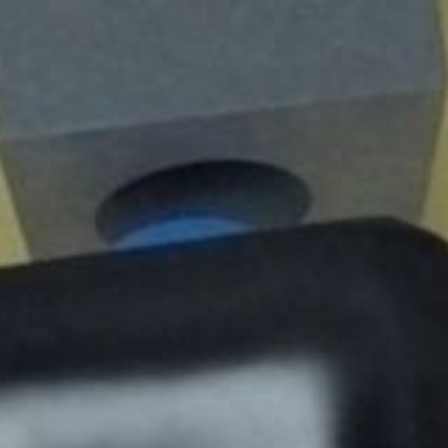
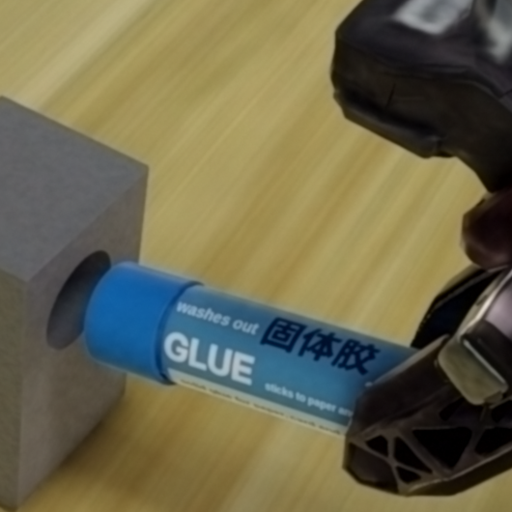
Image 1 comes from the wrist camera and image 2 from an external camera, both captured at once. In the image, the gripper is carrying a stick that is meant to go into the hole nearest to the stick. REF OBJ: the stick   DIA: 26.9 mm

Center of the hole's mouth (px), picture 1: (203, 213)
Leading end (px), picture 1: (192, 285)
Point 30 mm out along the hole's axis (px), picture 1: (226, 431)
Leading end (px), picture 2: (115, 312)
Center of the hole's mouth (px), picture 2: (79, 300)
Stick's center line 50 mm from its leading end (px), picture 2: (288, 367)
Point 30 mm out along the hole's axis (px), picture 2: (179, 352)
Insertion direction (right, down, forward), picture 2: [-0.86, -0.42, 0.29]
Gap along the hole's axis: 12.1 mm
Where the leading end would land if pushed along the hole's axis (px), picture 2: (74, 291)
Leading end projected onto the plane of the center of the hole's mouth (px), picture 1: (183, 197)

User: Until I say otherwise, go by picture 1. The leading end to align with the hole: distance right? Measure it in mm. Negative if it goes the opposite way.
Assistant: +2.4

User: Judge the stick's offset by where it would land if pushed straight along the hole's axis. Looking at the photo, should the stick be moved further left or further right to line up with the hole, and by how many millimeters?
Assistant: Further right, 2.4 mm

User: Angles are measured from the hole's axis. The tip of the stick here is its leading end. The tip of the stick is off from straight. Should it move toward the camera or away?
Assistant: toward

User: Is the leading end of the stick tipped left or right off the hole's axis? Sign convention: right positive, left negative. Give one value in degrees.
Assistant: +1

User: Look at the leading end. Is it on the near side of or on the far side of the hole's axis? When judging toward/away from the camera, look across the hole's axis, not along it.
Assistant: Near side

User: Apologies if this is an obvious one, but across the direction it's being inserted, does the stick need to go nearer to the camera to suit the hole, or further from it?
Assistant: further

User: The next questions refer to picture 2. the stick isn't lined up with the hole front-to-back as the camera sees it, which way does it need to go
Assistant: back, away from the camera
